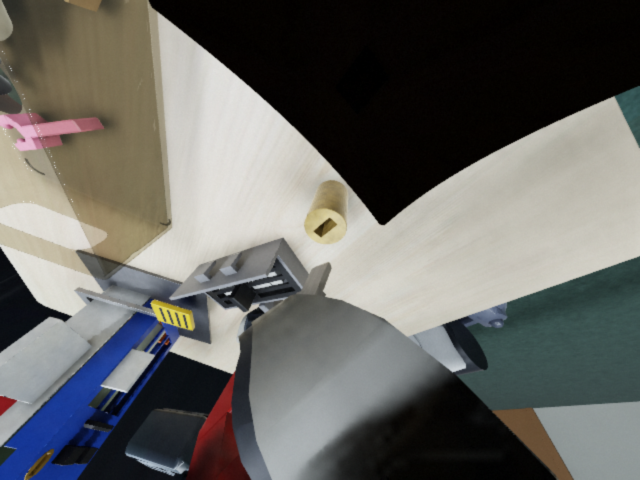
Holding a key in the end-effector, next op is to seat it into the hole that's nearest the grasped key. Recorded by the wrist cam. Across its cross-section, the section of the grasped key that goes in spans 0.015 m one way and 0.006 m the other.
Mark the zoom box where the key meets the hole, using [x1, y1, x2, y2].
[290, 180, 400, 290]
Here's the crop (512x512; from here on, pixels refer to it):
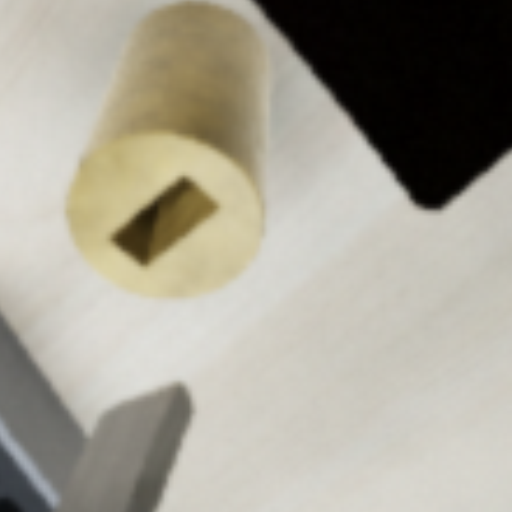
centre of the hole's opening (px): [163, 223]
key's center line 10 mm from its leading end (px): [127, 457]
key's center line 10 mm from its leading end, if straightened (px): [142, 459]
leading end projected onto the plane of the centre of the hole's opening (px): [181, 240]

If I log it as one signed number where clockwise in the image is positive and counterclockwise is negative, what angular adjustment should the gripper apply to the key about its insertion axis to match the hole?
-8°

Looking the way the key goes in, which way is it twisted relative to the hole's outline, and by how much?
Clockwise, 8°

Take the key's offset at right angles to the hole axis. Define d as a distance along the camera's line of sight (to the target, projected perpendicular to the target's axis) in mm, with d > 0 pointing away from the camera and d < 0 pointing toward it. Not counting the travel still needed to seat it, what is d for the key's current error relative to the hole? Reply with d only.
2.5

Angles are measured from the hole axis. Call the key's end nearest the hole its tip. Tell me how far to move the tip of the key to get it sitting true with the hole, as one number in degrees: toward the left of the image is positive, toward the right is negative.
10°
